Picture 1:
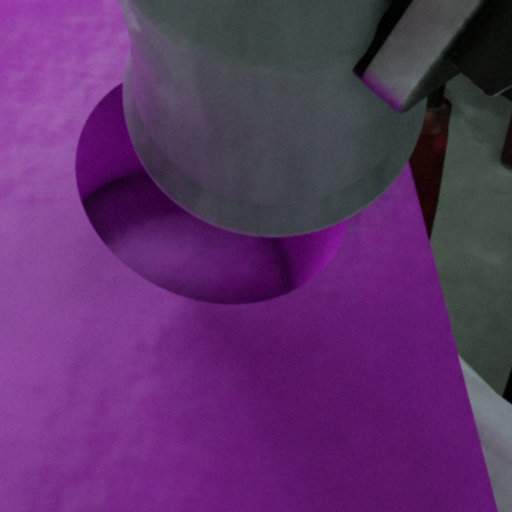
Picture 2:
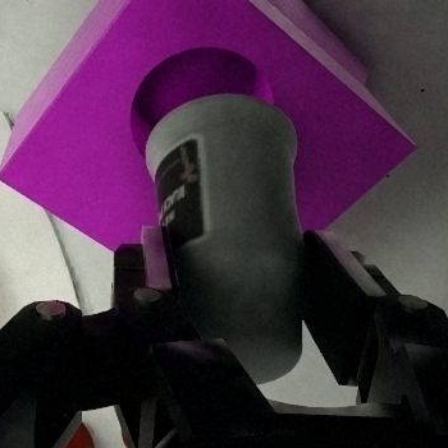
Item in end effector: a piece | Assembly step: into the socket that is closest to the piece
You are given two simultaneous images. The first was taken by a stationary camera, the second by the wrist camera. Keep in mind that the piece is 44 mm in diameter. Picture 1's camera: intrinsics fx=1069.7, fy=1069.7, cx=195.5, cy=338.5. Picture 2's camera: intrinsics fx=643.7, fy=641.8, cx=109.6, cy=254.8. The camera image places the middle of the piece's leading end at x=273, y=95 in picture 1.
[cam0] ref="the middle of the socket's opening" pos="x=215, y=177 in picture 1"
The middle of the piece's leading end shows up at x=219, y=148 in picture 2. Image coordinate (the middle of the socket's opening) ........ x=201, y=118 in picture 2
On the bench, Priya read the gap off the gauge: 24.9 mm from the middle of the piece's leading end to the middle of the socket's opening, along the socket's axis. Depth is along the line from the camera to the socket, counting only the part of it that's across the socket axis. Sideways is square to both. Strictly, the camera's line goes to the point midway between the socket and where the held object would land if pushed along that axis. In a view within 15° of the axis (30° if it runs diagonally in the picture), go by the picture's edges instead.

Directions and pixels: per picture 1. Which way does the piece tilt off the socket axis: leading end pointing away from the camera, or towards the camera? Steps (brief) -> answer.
Leading end at x=273, y=95
20 mm back along its center line: x=276, y=32
If it were straight, that would be at x=316, y=1
The difference has a component of 37.0 px towards the camera
At about 5.73 px/mm, that's 37.0 / 5.73 = 6.5 mm
Its back end leans asin(6.5 / 20) = 19° that way, so its leading end points away from the camera
So: away
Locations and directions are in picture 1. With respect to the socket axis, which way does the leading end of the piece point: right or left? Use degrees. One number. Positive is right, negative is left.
9
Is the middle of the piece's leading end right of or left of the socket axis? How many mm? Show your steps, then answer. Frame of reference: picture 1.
Leading end at x=273, y=95, socket at x=215, y=177
Gap along the axis ≈ 24.9 mm
Pushed straight in, it lands at x=231, y=185
Its miss has a component of 17.8 px right
Scale that way ≈ 5.96 px/mm
Offset = 17.8 / 5.96 = 3.0 mm
So: right, 3.0 mm
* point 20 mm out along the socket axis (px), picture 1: x=246, y=106
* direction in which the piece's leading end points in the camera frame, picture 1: [0.05, 0.18, 0.98]
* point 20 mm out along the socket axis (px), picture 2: x=208, y=144
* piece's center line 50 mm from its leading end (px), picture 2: x=234, y=292
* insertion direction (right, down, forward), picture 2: [0.02, -0.57, 0.82]
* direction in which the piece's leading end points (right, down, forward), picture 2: [0.02, -0.83, 0.56]
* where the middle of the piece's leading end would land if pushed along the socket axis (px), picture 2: x=210, y=115
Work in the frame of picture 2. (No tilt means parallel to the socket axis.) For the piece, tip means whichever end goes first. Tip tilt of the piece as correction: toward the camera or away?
As correction, the tip should be tilted 20° away from the camera.
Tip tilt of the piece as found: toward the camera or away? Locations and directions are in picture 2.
As found, the tip is tilted 20° toward the camera.
